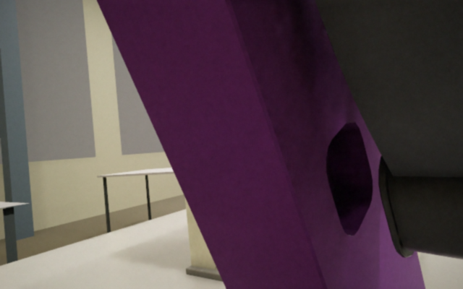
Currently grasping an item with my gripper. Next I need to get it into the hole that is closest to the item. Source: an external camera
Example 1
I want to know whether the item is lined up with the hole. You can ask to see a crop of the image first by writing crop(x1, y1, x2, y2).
crop(203, 29, 463, 289)
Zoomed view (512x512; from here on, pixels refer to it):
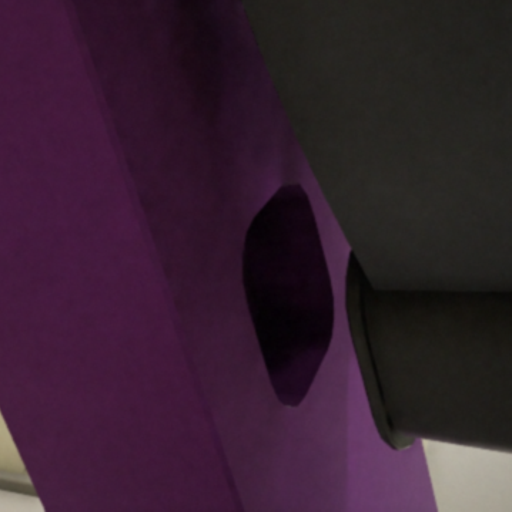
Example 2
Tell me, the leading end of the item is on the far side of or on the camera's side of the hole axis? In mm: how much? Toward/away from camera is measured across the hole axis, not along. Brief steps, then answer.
Leading end at (386, 313), hole at (294, 289)
Gap along the axis ≈ 12.2 mm
Pushed straight in, it lands at (287, 312)
Its miss has a component of 7.4 px towards the camera
Scale that way ≈ 2.86 px/mm
Offset = 7.4 / 2.86 = 2.6 mm
=> 2.6 mm to the camera's side
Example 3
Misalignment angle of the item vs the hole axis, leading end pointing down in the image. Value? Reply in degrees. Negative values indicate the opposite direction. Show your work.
Leading end at (386, 313)
10 mm back along its center line: (484, 316)
If it were straight, that would be at (486, 314)
The difference has a component of 2.5 px down in the image
At about 9.13 px/mm, that's 2.5 / 9.13 = 0.3 mm
Its rear end leans asin(0.3 / 10) = 2° that way, so its leading end points up in the image
=> -2
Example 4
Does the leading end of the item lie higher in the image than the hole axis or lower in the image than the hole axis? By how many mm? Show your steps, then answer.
Leading end at (386, 313), hole at (294, 289)
Gap along the axis ≈ 12.2 mm
Pushed straight in, it lands at (287, 312)
Its miss has a component of 22.4 px down in the image
Scale that way ≈ 7.3 px/mm
Offset = 22.4 / 7.3 = 3.1 mm
=> 3.1 mm lower
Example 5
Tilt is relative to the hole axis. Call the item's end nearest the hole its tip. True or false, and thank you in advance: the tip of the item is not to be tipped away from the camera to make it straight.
True
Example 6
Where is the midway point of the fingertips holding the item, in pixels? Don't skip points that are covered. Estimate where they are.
(498, 337)
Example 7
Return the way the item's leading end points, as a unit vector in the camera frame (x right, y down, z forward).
[-0.69, 0.06, 0.72]
